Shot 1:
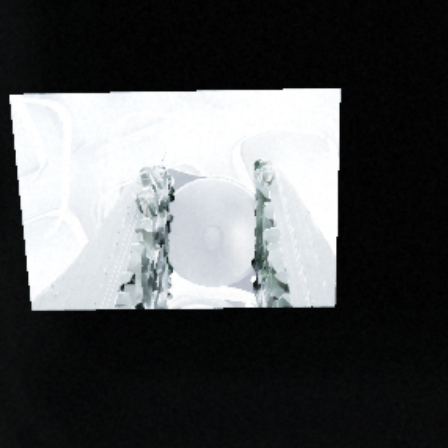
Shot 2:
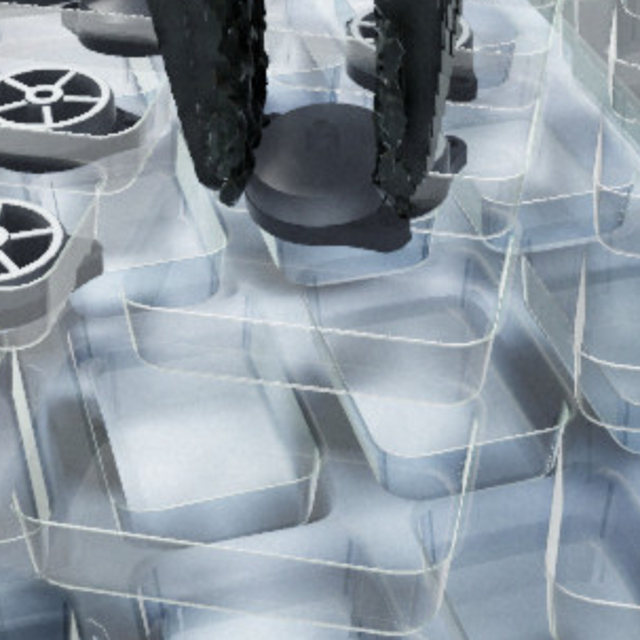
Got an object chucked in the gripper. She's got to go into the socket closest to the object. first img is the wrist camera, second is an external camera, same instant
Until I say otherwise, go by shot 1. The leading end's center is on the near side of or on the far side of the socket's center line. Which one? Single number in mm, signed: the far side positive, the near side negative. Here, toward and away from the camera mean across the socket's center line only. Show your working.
Shot 1: leading end at (212, 228), socket at (217, 195)
Shot 2: leading end at (328, 189), socket at (321, 252)
Let g be the gap along the axis, d the offset away from shot 1's camera, and s the offset to the right in shot 1
s ≈ 1.0 mm
In shot 1 it looks 5.8 mm out along the axis: 0.29 g + 0.96 d - 0.01 s = 5.8
In shot 2 it looks 7.2 mm out along the axis: 0.82 g + 0.52 d + 0.23 s = 7.2
Solving: g = 5.8 mm, d = 4.3 mm
So: 4.3
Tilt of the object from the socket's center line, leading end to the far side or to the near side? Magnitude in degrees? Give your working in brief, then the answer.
If it were straight, the object would be seen about 19° from end-on
It's seen about 10° from end-on
Its tail end leans 19 - 10 = 9° to the near side, so its leading end points to the far side
So: far side, 9°
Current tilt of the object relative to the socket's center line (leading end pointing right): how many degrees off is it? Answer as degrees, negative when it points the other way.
-2
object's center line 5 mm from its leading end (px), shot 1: (212, 234)
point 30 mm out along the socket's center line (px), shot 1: (198, 252)
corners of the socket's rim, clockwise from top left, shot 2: (173, 172), (520, 210), (494, 346), (105, 299)
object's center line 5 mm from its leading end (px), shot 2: (324, 154)
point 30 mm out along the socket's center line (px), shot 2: (321, 11)
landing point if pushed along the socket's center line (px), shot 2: (328, 231)
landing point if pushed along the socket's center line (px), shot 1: (215, 219)
